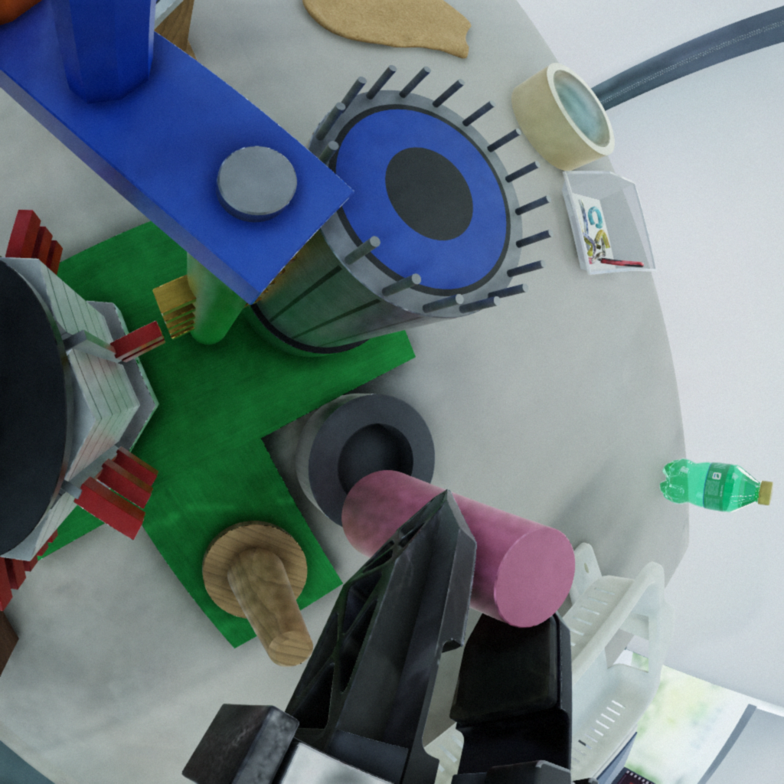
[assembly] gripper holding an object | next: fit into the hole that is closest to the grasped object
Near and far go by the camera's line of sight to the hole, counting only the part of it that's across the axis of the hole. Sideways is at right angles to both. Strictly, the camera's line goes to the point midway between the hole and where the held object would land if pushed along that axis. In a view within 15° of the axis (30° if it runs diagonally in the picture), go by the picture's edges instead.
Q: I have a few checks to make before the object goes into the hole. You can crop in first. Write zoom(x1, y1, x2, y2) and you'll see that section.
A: zoom(290, 330, 720, 760)
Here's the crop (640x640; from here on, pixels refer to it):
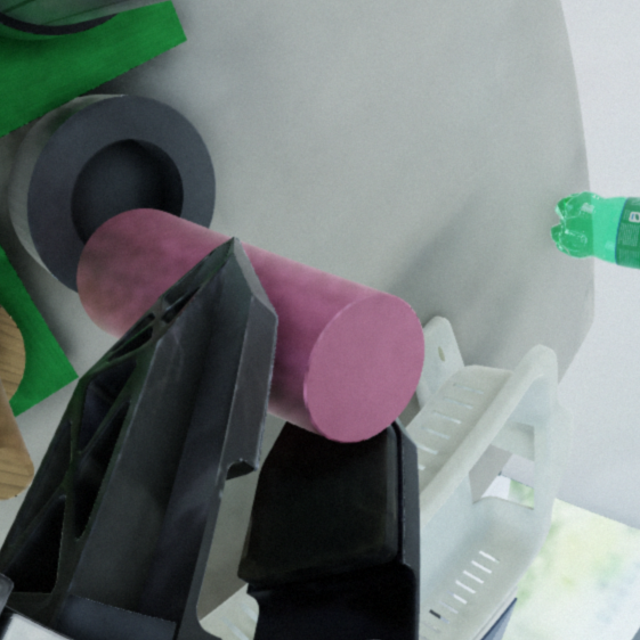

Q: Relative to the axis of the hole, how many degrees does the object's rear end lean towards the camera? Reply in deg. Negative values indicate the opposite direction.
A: 12

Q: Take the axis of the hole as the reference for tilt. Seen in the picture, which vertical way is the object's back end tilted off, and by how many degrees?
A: Up, 3°

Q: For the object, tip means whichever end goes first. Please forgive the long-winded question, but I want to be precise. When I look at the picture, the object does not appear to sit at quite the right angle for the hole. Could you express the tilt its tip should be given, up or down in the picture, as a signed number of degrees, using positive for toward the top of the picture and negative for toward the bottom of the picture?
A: +3°

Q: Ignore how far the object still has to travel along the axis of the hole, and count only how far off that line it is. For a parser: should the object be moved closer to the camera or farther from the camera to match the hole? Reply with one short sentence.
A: It should be moved farther from the camera.

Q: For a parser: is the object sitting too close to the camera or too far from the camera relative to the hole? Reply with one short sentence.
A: It is too close to the camera.

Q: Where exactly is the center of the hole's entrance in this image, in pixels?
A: [129, 201]

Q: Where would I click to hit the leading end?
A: [143, 276]

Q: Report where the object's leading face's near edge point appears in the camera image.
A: [83, 248]

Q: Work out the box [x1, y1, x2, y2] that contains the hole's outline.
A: [71, 139, 183, 262]

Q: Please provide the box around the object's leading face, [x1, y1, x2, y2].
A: [76, 208, 206, 341]

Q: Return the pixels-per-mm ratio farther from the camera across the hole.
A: 2.5

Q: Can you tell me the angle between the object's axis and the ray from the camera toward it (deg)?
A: 21

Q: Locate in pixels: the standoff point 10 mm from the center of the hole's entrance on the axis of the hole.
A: [142, 206]

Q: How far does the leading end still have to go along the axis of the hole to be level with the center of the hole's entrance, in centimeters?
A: 3.3 cm

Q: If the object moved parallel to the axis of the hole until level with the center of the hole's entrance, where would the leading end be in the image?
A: [100, 250]

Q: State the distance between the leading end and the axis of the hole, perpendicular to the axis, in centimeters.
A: 2.0
